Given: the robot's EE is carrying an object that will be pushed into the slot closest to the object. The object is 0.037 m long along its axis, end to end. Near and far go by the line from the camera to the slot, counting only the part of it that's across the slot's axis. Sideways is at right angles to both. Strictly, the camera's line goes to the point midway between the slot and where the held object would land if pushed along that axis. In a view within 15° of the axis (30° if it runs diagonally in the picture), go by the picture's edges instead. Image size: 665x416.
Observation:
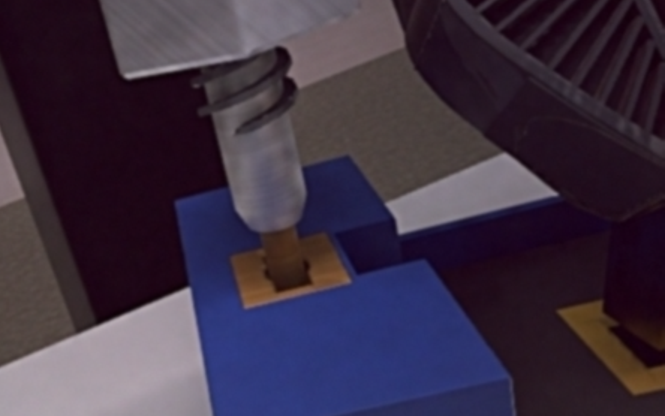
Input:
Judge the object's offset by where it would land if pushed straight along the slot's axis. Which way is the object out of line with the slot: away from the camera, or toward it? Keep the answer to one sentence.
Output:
It is out of line toward the camera.
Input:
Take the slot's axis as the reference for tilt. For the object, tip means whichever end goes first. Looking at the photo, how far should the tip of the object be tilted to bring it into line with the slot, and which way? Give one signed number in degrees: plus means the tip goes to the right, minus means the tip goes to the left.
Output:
4.1°
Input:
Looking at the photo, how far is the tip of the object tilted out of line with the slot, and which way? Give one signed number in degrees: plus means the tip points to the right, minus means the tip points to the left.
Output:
-4.1°
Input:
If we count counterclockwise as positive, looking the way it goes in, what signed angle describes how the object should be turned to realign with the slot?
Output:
-18.4°
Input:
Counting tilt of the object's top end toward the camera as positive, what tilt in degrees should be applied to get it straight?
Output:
-8.2°
